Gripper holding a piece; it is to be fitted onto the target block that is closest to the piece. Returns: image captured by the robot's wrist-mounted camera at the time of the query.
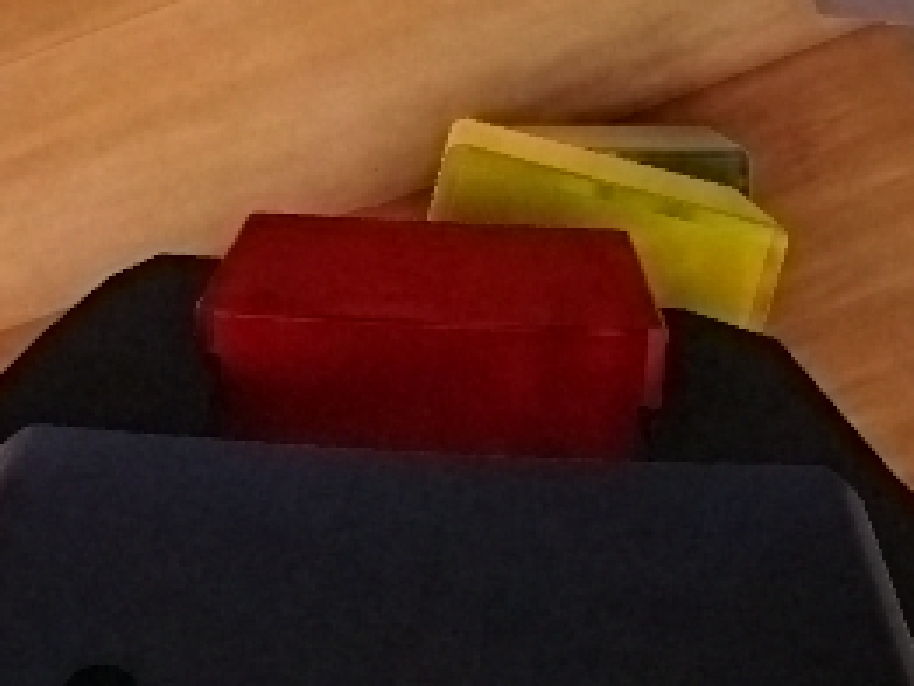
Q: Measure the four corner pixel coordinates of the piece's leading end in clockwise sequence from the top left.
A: (247, 209), (629, 228), (604, 560), (239, 542)

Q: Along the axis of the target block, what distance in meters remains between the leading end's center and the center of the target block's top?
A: Hard to tell from nearly end-on: about 0.0000 to 0.0150 m. A side view would settle it.

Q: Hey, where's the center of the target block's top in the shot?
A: (576, 358)

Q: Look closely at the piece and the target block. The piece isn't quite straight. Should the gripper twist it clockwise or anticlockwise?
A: clockwise

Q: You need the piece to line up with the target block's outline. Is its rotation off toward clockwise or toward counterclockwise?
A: It's off toward counterclockwise.

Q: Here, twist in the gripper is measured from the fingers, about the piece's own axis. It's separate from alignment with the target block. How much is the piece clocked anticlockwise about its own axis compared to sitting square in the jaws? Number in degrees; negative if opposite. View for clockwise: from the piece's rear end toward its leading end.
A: 0

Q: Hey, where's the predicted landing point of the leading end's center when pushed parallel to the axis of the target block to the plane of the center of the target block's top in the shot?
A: (431, 380)

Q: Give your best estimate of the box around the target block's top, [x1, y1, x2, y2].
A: [356, 139, 796, 563]

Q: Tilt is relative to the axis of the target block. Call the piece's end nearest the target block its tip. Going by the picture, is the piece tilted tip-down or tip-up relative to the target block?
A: tip-up

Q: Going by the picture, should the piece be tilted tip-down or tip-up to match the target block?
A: tip-down

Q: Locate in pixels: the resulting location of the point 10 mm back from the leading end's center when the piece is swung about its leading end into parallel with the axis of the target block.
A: (425, 423)

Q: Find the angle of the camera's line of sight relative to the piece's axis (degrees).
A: 18

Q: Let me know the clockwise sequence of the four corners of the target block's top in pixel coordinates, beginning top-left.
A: (449, 139), (796, 229), (696, 563), (356, 479)

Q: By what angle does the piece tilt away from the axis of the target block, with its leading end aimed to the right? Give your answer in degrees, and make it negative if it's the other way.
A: -1

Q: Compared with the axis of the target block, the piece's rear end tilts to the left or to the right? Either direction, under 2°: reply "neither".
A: neither

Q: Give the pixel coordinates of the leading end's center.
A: (429, 391)

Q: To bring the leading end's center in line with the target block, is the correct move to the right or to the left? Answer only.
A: right

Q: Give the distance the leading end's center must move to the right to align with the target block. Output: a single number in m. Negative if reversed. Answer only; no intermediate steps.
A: 0.0117

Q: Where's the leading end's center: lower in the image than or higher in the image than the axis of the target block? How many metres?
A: 0.0019 m lower

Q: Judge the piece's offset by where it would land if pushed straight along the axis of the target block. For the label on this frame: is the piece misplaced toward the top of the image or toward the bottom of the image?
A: Bottom

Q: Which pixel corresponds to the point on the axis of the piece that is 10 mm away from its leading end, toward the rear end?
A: (427, 434)

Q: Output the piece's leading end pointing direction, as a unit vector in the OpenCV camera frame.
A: [0.02, -0.07, 1.00]
